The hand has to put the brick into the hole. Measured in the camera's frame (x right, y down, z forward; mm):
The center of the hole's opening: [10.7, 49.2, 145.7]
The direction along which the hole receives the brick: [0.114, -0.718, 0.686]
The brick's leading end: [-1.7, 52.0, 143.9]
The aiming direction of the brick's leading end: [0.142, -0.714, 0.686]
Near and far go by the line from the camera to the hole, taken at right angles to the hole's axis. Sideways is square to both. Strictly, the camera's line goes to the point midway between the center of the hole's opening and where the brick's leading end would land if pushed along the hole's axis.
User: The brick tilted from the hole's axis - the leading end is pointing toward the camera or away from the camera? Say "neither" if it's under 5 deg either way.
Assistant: neither
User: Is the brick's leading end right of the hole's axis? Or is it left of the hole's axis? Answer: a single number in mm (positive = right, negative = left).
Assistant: -12
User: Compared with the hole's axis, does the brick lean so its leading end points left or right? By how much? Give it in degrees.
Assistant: right, 2 deg
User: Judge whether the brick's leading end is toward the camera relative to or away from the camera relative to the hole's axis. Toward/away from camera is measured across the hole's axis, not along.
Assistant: away
